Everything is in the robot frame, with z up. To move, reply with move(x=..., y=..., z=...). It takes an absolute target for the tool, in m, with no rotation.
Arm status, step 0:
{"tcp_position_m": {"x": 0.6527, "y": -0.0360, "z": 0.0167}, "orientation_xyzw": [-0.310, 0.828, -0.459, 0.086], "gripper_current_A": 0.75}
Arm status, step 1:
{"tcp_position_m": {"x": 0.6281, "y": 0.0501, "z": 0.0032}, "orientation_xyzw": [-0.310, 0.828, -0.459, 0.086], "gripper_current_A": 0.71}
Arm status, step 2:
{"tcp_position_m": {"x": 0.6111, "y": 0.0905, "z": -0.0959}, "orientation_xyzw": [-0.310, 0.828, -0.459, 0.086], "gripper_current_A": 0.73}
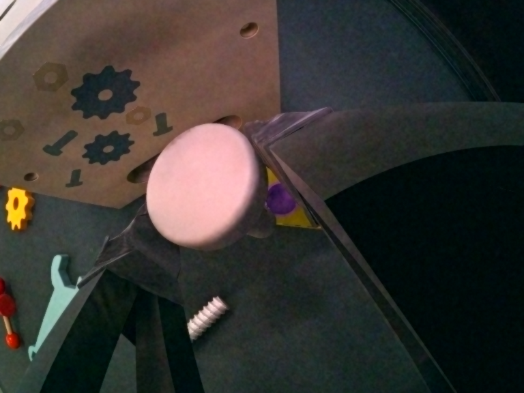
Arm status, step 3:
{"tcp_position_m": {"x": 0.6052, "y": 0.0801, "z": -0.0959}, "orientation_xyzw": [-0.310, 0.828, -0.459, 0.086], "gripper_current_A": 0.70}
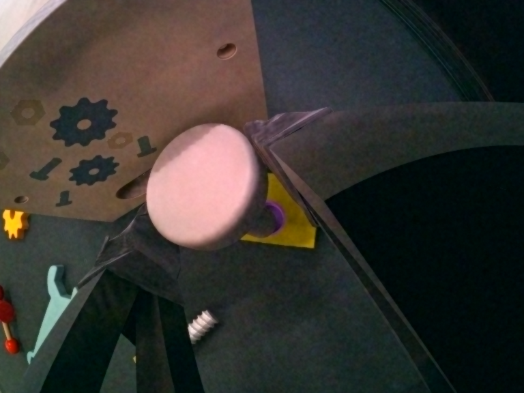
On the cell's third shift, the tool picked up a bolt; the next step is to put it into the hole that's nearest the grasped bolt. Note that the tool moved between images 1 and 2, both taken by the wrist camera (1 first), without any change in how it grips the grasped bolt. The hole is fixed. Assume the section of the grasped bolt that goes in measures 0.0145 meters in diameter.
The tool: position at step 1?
{"x": 0.6281, "y": 0.0501, "z": 0.0032}
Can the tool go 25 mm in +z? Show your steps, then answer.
Now at {"x": 0.6052, "y": 0.0801, "z": -0.0959}
Move by {"x": 0.0000, "y": 0.0000, "z": 0.0250}
x: 0.6052 + 0.0000 = 0.6052
y: 0.0801 + 0.0000 = 0.0801
z: -0.0959 + 0.0250 = -0.0709
Final answer: move(x=0.6052, y=0.0801, z=-0.0709)
